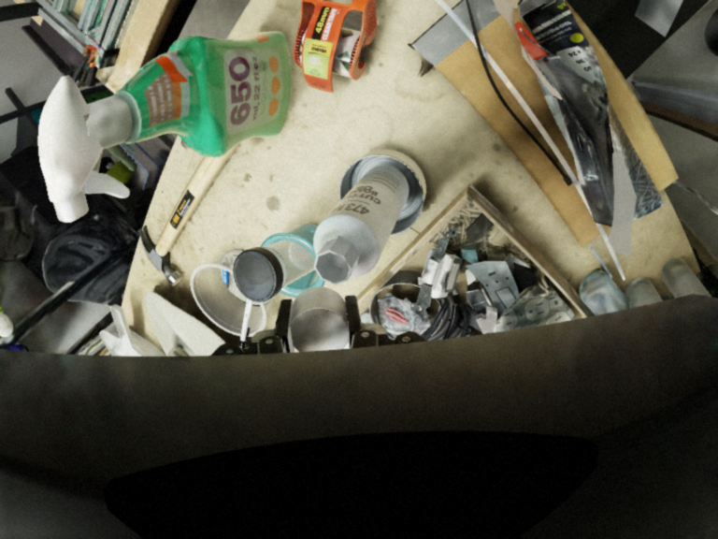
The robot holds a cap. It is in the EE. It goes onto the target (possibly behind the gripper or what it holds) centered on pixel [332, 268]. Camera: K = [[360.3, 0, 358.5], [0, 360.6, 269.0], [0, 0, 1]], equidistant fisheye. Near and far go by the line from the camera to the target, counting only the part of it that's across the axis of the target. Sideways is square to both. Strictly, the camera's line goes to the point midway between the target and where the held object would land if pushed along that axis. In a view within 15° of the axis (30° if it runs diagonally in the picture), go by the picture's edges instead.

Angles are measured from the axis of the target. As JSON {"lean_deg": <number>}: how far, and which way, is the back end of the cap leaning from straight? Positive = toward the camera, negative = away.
{"lean_deg": 19}

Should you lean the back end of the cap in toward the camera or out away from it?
away

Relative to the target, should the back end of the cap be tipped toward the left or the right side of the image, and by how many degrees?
Toward the left side, 14 degrees

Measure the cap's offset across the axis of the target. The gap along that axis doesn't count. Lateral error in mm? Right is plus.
7.6 mm

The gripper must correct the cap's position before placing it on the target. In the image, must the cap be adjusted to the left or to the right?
To the left

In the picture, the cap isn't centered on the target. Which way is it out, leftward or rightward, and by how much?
Rightward, 7.6 mm

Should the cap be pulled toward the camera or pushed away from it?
pulled

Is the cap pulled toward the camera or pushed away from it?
pushed

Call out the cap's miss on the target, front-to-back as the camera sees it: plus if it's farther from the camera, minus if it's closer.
+1.9 mm
